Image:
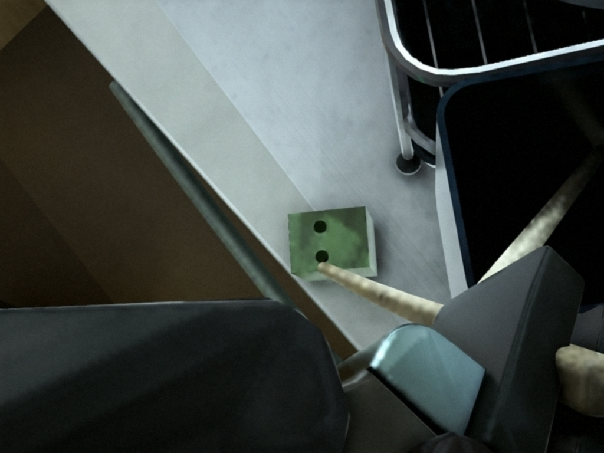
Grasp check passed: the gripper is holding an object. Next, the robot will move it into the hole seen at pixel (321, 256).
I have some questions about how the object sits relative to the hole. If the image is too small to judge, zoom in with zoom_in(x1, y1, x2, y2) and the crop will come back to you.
zoom_in(280, 210, 380, 310)
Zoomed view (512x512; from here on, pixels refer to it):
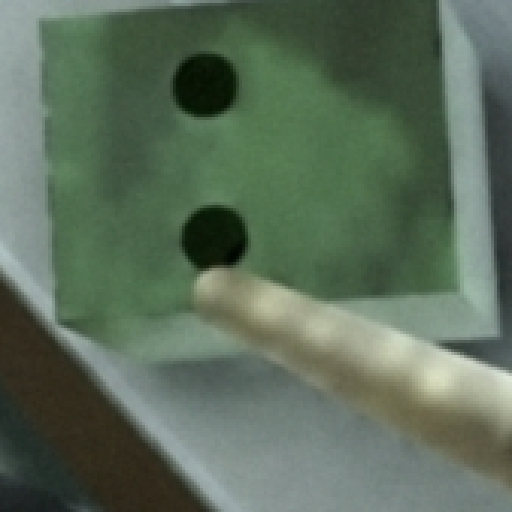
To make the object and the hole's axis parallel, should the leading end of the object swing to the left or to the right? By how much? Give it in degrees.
Right, 17°
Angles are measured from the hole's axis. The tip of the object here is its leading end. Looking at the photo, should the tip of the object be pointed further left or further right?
It should be pointed further right.
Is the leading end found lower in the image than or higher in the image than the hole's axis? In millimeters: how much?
Lower, 7.3 mm
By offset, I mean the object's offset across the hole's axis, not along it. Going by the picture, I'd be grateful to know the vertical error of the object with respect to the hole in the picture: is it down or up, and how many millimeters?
Down, 7.3 mm
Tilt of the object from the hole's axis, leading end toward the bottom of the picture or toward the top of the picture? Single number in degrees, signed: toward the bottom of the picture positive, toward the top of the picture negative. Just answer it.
-10
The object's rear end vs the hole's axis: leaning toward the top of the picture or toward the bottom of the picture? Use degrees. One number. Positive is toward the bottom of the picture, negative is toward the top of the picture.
10
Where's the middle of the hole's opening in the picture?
[214, 238]
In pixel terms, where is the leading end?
[220, 296]
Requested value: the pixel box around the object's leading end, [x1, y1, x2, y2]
[190, 266, 250, 327]
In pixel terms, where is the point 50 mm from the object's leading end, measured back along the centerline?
[301, 331]
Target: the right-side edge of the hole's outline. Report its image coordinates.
[248, 237]
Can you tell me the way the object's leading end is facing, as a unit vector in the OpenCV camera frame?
[-0.09, 0.01, 1.00]
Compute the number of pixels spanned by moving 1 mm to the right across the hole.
10.2
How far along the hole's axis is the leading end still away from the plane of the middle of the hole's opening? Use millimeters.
Can't tell exactly when looking along the axis: roughly 0 to 33 mm. A side view would help.
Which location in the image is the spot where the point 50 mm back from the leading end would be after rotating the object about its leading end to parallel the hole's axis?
[112, 225]
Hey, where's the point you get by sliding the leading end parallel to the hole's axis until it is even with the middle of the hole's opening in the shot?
[243, 312]
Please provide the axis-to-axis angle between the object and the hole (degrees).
19°
